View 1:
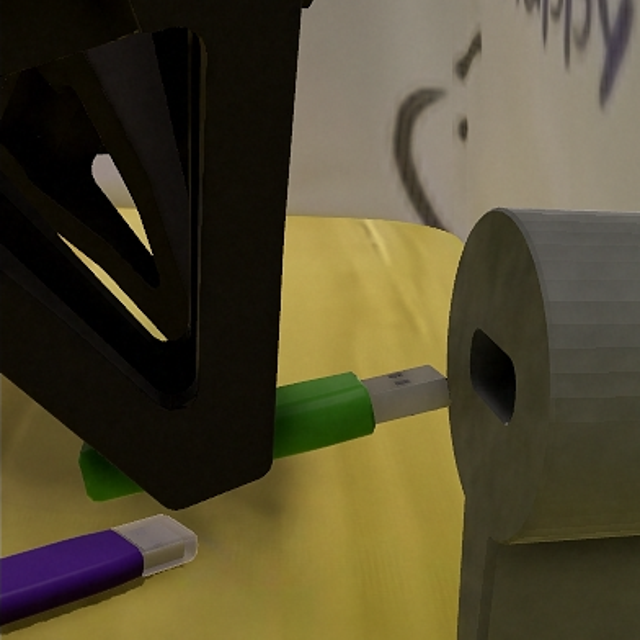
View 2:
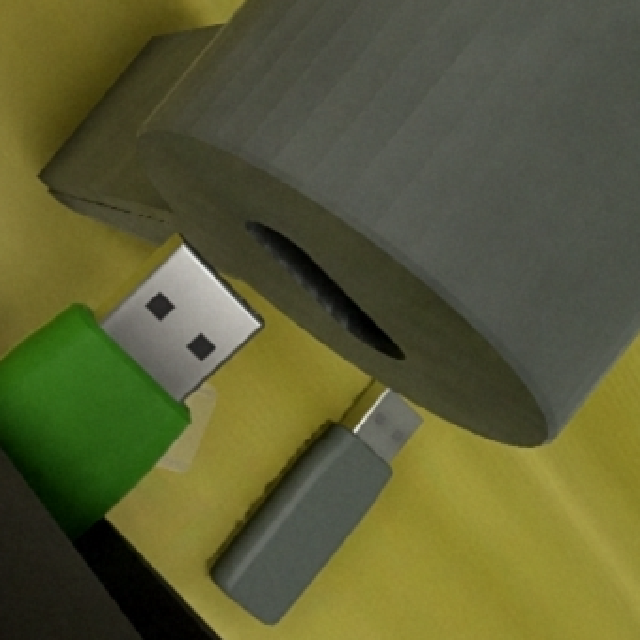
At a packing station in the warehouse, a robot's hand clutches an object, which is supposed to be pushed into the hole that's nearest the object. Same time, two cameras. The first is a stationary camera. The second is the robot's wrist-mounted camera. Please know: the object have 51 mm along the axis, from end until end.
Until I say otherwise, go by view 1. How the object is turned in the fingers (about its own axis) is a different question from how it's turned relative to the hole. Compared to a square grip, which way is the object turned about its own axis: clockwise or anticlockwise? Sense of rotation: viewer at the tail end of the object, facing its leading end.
anticlockwise
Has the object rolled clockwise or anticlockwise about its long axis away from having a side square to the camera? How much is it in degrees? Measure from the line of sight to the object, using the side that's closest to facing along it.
12° clockwise
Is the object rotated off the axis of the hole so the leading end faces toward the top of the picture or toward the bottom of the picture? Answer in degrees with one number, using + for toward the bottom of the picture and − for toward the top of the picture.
-12
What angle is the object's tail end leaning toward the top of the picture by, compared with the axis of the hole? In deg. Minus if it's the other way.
-12
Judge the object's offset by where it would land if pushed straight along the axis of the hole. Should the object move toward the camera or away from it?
toward
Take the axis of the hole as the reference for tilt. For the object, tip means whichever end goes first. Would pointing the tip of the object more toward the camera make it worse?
Yes
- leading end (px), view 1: [441, 384]
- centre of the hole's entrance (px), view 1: [491, 374]
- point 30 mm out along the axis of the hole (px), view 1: [278, 378]
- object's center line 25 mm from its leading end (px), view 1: [272, 424]
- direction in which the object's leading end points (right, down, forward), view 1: [0.95, -0.21, 0.25]
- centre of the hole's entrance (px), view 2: [325, 291]
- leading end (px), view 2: [222, 277]
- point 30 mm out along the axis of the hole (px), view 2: [127, 535]
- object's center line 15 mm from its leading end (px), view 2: [110, 382]
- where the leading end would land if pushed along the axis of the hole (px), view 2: [255, 236]
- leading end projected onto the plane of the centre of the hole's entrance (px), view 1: [474, 383]
